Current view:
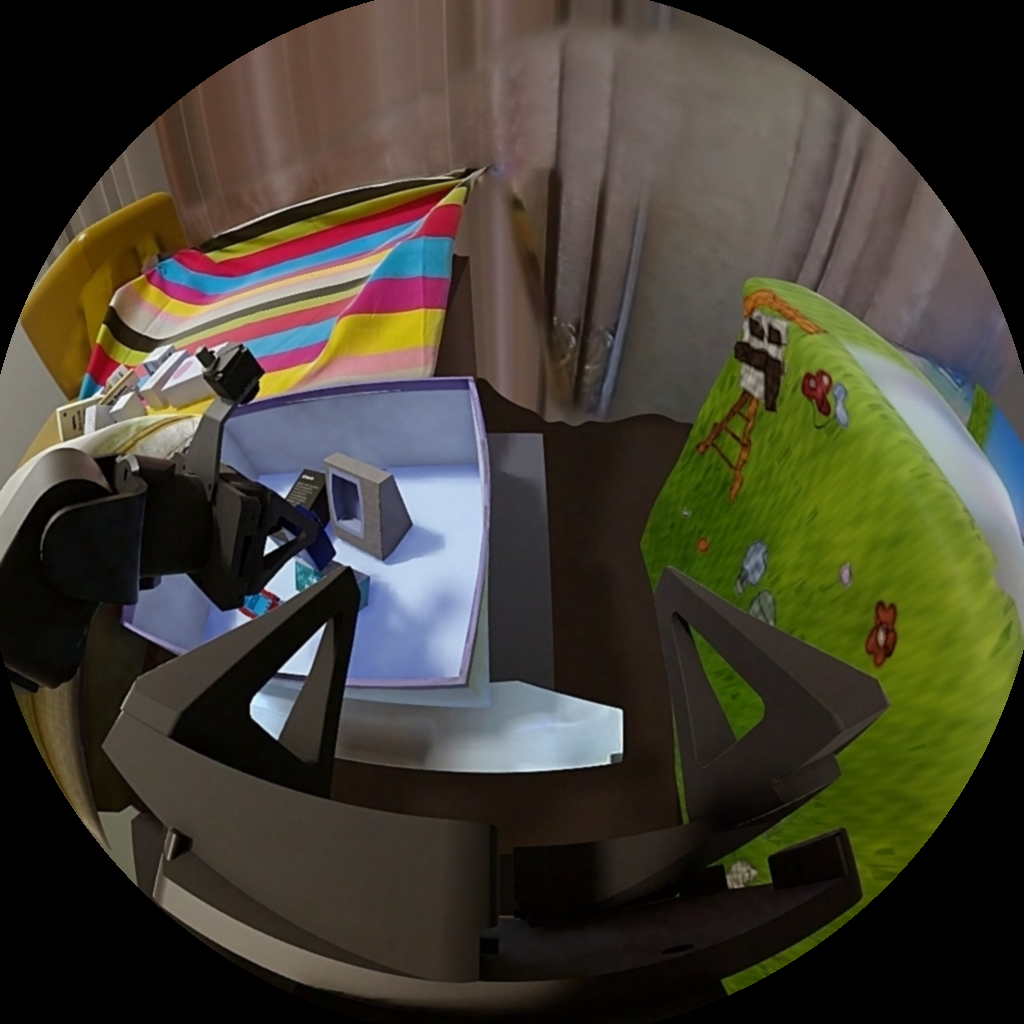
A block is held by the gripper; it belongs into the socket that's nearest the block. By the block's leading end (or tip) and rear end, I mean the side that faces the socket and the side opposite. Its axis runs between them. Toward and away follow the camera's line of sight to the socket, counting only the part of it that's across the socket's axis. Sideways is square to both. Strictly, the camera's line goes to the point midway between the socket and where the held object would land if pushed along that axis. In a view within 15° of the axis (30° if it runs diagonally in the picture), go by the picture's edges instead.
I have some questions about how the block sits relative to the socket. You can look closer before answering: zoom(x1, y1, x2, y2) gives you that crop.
zoom(270, 430, 400, 560)
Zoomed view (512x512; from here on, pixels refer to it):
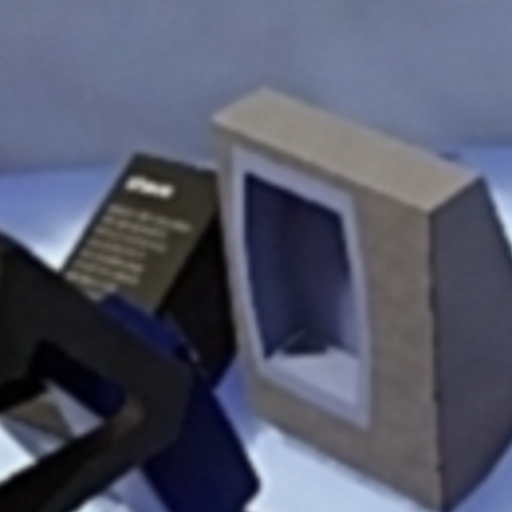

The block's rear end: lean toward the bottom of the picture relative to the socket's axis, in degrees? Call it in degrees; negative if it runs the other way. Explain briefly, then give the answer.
Leading end at (189, 390)
10 mm back along its center line: (158, 423)
If it were straight, that would be at (157, 415)
The difference has a component of 7.0 px toward the bottom of the picture
At about 4.79 px/mm, that's 7.0 / 4.79 = 1.5 mm
Its rear end leans asin(1.5 / 10) = 9° that way, so its leading end points toward the top of the picture
Final answer: 9

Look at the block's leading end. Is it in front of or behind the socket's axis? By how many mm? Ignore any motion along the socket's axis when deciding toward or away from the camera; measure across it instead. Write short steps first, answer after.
Leading end at (189, 390), socket at (299, 291)
Gap along the axis ≈ 39.8 mm
Pushed straight in, it lands at (310, 300)
Its miss has a component of 4.3 px toward the viewer
Scale that way ≈ 2.46 px/mm
Offset = 4.3 / 2.46 = 1.7 mm
Final answer: 1.7 mm in front

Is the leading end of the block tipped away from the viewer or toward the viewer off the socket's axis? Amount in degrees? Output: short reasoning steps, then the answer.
If it were straight, the block would be seen about 61° from end-on
It's seen about 75° from end-on
Its rear end leans 75 - 61 = 14° away from the viewer, so its leading end points toward the viewer
Final answer: 14° toward
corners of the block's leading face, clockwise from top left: (105, 285), (193, 340), (272, 488), (187, 432)
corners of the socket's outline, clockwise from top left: (237, 167), (349, 216), (363, 411), (258, 357)
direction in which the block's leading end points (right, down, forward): [0.46, -0.66, 0.60]
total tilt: 16°
